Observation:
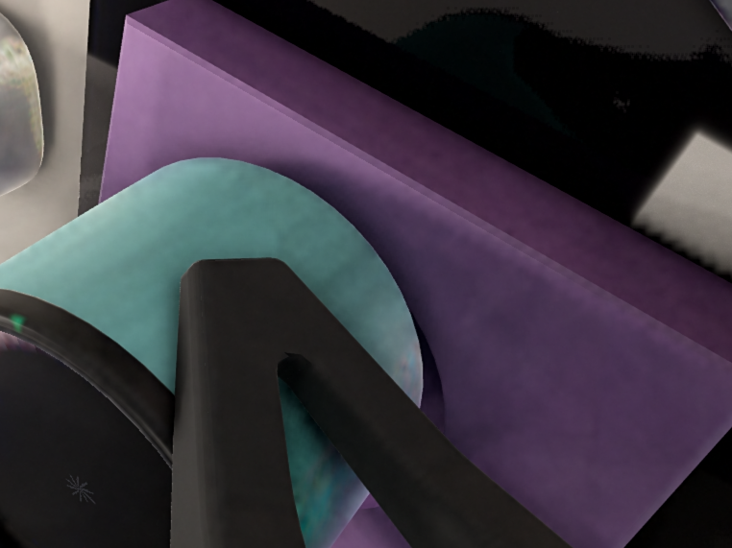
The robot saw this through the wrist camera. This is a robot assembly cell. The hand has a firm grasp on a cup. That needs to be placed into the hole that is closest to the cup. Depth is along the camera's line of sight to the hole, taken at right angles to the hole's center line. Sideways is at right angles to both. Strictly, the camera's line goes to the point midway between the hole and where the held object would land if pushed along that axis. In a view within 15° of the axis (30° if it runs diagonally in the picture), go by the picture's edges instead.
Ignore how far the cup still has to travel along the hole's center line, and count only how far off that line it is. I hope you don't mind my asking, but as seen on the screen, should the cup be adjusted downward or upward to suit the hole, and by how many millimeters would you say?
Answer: Downward, 8 mm
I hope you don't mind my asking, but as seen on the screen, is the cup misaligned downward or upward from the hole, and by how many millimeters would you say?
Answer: Upward, 8 mm
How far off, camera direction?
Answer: 10 mm too close to the camera.
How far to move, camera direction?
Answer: 10 mm away from the camera.
